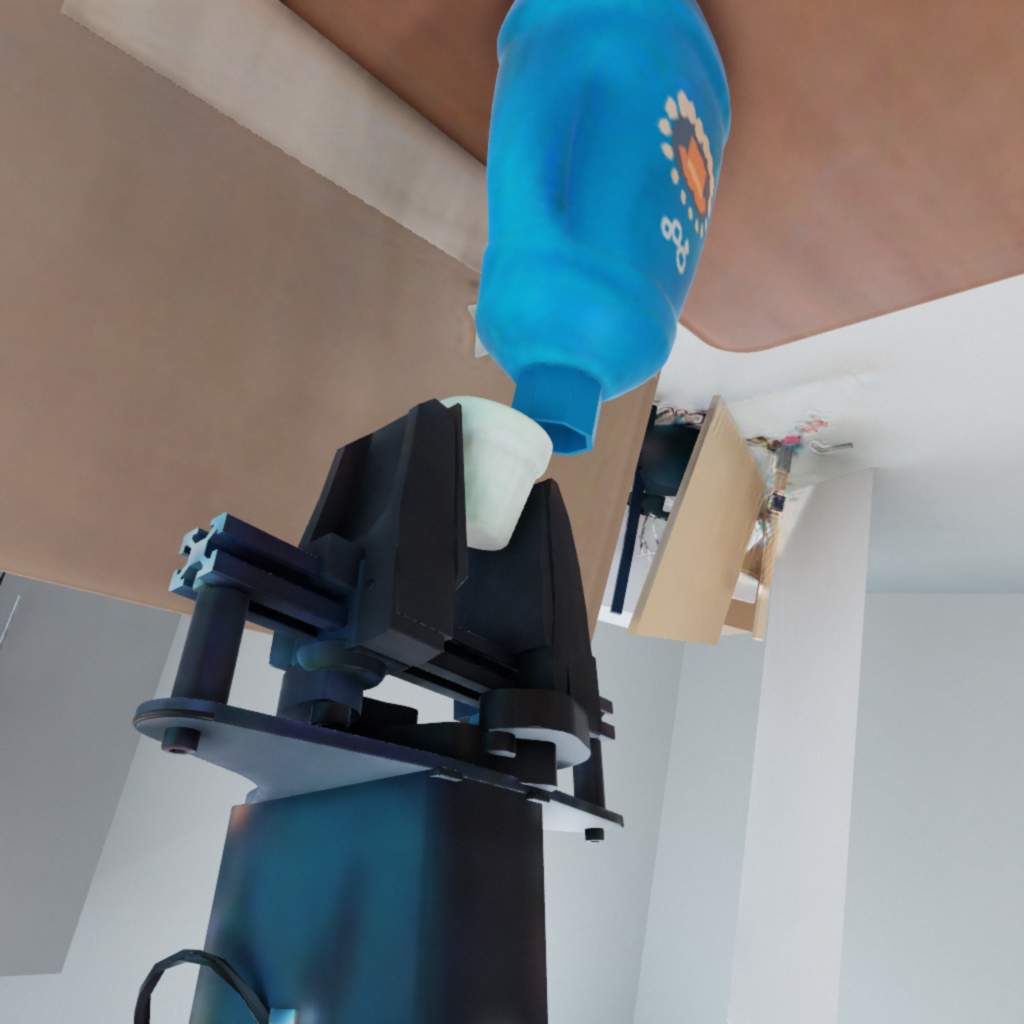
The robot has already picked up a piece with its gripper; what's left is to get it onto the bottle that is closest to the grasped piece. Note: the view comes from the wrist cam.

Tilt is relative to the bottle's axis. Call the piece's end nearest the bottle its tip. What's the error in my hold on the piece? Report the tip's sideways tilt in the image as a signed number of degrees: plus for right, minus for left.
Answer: 6°
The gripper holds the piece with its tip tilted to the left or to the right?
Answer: The tip is tilted to the right.
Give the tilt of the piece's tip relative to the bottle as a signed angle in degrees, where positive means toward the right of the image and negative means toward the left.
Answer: +6°
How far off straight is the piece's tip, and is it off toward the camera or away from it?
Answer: 2°, away from the camera
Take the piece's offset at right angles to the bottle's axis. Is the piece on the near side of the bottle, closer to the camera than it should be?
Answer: Yes
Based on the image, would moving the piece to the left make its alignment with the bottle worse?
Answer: Yes
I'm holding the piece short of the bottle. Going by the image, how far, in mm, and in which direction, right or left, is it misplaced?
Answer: 12.4 mm, left
